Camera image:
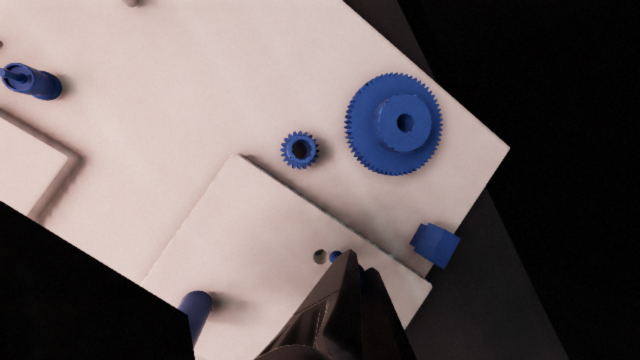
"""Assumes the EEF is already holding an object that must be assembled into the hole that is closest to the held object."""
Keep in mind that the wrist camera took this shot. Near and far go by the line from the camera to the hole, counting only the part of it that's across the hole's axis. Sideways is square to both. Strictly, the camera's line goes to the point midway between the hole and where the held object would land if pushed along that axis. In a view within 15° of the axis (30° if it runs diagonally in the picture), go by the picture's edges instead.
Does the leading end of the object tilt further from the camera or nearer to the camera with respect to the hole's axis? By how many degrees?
Hard to tell from this view: somewhere between 4° nearer and 36° further. I'd look again from closer, or from another side.

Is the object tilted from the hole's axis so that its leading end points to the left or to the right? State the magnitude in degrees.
Unclear from this view: somewhere between 39° left and 1° right. I'd look again from closer, or from another side.

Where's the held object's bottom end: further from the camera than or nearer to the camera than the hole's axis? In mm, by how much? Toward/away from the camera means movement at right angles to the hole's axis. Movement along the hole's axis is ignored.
Further, 4.0 mm

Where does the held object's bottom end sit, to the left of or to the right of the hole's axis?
Right

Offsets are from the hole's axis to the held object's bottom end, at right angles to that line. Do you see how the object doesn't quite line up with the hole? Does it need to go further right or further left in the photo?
It needs to go further left.
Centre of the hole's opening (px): (320, 256)
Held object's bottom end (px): (335, 257)
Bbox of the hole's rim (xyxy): [313, 249, 328, 264]
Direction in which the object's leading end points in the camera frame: [-0.23, -0.04, 0.97]
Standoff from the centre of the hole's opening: 1.5 mm
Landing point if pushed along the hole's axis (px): (335, 256)
